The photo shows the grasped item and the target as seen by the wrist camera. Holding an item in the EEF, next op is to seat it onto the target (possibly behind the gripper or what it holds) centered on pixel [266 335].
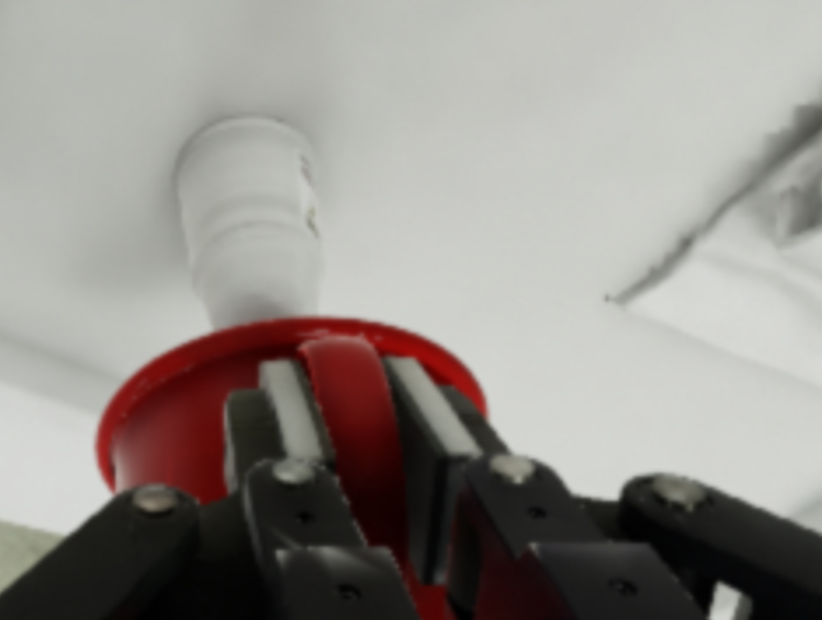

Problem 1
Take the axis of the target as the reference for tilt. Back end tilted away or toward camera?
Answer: away

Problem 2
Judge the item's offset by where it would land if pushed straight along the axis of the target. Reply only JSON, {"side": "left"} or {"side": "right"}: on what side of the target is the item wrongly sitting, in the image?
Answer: {"side": "right"}

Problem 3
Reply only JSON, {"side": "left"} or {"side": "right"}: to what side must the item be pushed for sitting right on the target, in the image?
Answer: {"side": "left"}

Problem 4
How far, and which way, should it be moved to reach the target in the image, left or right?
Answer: 2 mm left
